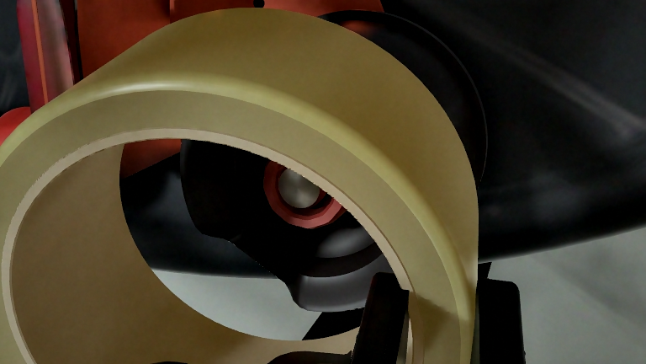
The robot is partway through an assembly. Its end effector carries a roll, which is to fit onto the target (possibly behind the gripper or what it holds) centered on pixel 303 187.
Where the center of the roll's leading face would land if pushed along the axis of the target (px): (288, 195)
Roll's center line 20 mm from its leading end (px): (247, 252)
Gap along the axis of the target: 13 mm
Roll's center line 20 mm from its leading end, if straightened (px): (235, 237)
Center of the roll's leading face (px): (269, 209)

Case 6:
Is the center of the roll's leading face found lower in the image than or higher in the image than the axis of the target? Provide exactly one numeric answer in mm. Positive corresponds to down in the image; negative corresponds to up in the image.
3

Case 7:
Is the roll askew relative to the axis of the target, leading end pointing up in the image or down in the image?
Up

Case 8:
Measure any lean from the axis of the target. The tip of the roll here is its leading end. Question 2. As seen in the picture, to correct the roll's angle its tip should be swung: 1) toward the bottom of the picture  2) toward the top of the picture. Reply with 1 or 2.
1

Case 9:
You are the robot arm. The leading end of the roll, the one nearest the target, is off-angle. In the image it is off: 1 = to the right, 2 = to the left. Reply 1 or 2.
2

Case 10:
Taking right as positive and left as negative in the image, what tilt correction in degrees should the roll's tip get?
7°
